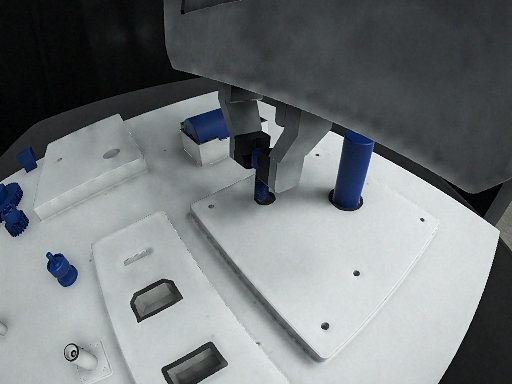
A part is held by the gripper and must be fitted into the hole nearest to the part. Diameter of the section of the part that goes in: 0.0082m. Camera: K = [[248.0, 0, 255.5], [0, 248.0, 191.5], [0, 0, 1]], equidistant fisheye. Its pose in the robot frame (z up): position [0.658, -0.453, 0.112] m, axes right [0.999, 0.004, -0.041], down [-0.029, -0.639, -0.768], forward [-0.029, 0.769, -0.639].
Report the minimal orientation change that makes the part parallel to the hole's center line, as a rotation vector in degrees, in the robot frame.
[4, -5, 0]

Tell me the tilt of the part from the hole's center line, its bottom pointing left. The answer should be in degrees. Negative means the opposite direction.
5

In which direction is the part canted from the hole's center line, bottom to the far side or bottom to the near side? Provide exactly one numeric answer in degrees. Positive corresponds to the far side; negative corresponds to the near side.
-4

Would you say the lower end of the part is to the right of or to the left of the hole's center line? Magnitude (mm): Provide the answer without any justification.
left, 2 mm

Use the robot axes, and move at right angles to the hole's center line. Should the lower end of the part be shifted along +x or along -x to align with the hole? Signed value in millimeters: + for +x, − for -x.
2

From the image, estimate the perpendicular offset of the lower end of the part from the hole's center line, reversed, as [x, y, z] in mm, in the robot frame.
[2.2, 1.1, 0.0]

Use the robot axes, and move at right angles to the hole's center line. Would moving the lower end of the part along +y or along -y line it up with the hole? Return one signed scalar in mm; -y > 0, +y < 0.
-1

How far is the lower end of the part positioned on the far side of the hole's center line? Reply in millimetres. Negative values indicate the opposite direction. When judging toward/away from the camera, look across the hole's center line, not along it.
-1
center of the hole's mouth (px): (264, 197)
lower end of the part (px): (261, 196)
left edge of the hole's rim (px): (257, 198)
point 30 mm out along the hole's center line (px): (263, 154)
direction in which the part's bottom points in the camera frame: [-0.05, 0.81, 0.58]
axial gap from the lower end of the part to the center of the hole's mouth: 2 mm
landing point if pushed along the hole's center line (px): (261, 199)
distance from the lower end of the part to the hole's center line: 2 mm
